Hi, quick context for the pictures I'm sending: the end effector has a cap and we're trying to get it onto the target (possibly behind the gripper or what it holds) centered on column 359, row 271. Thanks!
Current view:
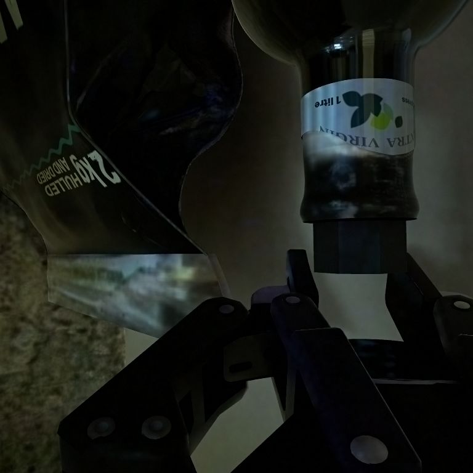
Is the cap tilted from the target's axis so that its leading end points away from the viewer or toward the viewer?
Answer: Away
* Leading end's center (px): (367, 347)
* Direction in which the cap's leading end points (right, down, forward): [0.06, -0.93, 0.36]
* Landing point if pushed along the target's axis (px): (365, 270)
